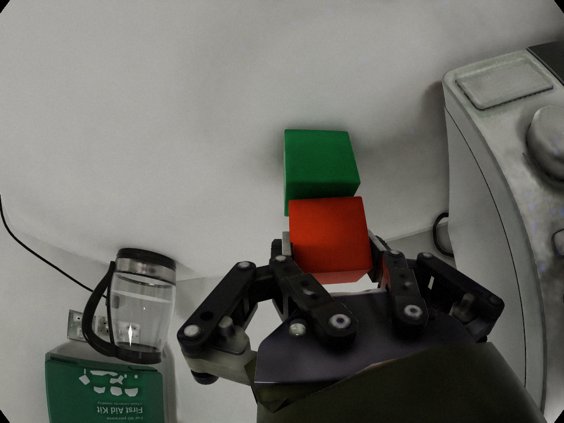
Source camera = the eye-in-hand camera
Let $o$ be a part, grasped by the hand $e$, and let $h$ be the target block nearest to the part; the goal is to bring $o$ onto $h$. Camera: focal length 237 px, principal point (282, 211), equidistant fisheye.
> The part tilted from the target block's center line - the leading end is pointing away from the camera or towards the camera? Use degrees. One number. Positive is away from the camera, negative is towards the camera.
-1
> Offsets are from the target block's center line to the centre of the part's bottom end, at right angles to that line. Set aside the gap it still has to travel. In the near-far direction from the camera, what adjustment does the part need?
Move it nearer the camera.
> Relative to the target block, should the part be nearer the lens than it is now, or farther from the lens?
Nearer
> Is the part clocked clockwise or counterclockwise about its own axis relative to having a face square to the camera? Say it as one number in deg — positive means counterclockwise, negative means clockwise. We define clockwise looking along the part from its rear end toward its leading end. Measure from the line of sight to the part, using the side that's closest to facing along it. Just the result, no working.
-6
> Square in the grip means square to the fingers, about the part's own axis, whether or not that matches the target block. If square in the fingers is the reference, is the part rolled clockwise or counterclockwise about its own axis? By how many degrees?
5° counterclockwise
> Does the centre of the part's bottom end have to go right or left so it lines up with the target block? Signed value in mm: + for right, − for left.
-2.5
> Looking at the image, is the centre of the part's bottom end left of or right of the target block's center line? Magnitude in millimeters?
2.5 mm right
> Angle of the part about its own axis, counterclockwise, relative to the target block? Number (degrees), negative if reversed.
7
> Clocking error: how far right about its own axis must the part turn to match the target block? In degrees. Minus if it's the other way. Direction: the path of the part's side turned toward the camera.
7
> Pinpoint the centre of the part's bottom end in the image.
(323, 213)
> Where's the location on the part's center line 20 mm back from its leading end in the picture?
(326, 238)
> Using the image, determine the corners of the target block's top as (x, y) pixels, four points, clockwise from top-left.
(285, 182), (361, 183), (343, 216), (283, 217)
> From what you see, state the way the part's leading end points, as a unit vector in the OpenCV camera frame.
[-0.01, -0.89, 0.45]
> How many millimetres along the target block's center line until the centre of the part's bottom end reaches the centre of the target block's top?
4.6 mm
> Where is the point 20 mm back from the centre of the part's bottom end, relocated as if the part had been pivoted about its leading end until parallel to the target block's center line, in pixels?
(326, 238)
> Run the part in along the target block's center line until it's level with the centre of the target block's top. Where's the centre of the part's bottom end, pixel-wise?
(323, 208)
